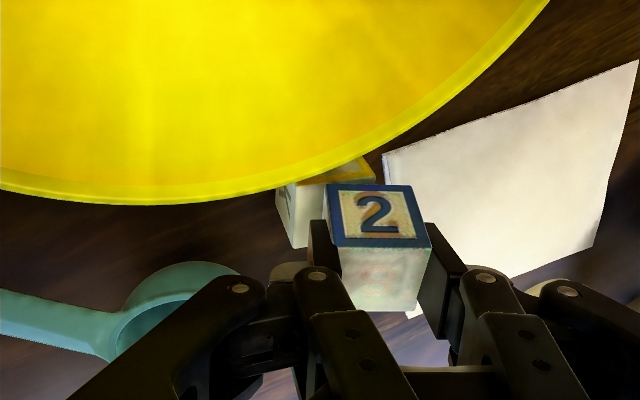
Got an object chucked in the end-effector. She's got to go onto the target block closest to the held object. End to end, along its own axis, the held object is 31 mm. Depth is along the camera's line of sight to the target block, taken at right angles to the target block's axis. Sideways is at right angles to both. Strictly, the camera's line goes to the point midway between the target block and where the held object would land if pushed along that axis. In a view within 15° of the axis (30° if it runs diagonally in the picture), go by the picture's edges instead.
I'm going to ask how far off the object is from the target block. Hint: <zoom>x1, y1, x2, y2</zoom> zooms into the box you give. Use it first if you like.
<zoom>280, 130, 500, 350</zoom>
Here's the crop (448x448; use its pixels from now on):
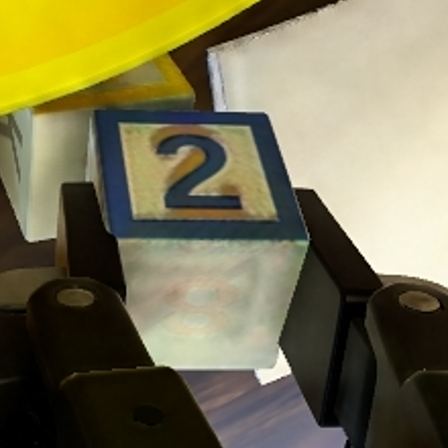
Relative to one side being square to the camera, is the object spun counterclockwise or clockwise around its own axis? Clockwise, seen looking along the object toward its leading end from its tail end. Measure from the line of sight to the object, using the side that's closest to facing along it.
Clockwise
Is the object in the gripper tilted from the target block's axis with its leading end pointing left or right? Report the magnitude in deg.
Right, 14 degrees
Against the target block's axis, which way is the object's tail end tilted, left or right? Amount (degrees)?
Left, 14 degrees
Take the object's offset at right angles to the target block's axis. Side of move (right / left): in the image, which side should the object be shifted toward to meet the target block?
Left
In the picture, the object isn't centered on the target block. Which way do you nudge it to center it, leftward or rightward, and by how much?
Leftward, 9 mm
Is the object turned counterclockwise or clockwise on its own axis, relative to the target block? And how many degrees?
Counterclockwise, 1 degree
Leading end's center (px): [170, 175]
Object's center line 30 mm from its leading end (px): [194, 307]
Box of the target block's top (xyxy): [25, 92, 198, 246]
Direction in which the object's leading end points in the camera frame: [-0.06, -0.64, 0.76]
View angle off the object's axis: 43 degrees
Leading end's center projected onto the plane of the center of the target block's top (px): [157, 154]
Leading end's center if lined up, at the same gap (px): [121, 192]
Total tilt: 15 degrees
